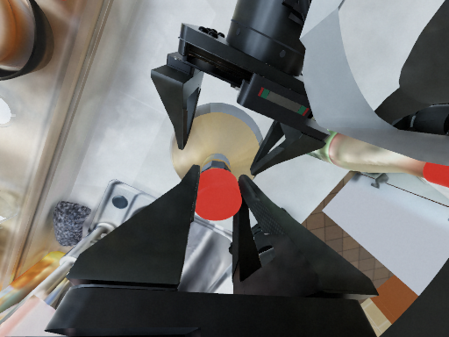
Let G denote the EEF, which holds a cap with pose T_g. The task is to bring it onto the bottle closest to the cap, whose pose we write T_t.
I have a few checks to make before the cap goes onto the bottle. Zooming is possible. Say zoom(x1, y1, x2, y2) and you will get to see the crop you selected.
zoom(150, 120, 250, 220)
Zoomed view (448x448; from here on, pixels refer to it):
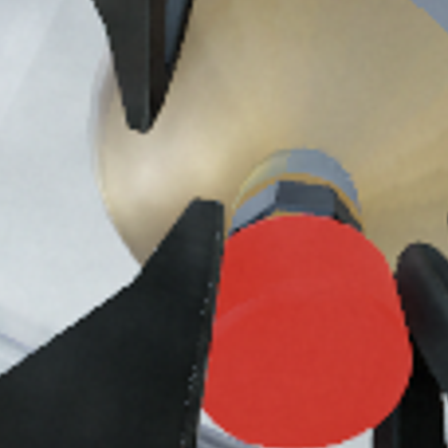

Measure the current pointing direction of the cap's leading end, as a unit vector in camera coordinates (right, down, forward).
[-0.08, -0.52, 0.85]

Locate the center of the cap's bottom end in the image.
[296, 292]

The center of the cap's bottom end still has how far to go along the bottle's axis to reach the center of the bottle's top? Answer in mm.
7.7 mm

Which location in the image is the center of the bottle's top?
[294, 273]

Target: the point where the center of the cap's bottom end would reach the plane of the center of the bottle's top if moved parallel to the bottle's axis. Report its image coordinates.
[297, 274]

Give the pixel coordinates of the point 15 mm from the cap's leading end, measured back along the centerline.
[300, 355]

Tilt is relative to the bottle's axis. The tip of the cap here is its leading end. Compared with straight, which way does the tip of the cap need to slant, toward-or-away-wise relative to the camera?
Away from the camera

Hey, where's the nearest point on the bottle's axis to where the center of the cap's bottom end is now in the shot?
[293, 291]

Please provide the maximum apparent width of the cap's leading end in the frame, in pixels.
191

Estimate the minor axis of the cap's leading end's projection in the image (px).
152

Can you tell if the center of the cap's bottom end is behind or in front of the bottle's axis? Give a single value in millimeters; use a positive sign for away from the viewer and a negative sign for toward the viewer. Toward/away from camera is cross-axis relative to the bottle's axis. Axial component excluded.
0.2

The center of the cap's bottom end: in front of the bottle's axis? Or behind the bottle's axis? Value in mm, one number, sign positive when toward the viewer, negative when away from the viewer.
-0.2
